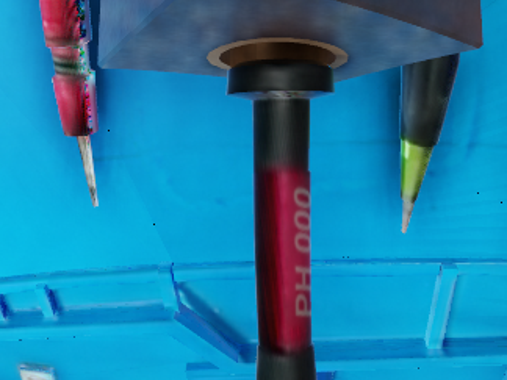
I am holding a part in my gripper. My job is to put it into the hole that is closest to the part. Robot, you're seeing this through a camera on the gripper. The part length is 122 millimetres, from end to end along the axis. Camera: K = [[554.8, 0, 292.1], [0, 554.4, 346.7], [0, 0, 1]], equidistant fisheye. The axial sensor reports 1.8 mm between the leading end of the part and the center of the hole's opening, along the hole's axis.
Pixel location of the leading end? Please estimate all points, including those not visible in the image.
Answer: (280, 63)

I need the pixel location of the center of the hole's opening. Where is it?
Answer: (277, 58)

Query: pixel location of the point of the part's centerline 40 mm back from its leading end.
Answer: (285, 335)

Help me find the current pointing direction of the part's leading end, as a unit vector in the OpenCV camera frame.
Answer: [-0.02, -0.92, -0.39]

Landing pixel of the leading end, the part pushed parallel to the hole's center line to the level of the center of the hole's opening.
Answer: (280, 51)

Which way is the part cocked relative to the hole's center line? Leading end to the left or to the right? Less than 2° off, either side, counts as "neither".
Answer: neither

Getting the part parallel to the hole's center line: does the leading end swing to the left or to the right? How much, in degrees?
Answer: Right, 1°

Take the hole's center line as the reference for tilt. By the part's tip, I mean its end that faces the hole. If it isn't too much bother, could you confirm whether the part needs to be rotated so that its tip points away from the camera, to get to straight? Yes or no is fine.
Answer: Yes

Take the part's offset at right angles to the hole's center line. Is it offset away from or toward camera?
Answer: Toward

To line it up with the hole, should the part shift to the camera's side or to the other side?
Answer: the other side
